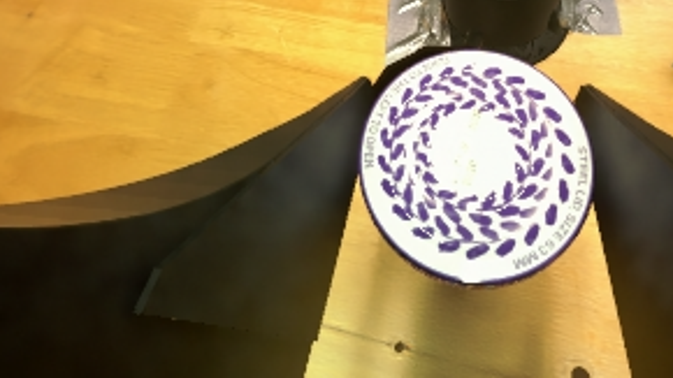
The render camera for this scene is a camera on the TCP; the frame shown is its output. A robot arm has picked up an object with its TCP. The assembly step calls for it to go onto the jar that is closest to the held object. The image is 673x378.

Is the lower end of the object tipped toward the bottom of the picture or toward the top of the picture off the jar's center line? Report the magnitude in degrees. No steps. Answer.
Down, 2 deg

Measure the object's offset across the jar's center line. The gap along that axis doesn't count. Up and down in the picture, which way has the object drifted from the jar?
Down

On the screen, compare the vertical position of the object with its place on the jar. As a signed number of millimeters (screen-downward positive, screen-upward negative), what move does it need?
-12.1 mm

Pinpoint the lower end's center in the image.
(471, 158)

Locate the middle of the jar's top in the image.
(446, 125)

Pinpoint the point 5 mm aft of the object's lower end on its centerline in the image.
(472, 154)

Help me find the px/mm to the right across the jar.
3.1

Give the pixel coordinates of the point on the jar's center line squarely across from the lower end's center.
(446, 119)

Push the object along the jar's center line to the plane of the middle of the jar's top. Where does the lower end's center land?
(471, 162)
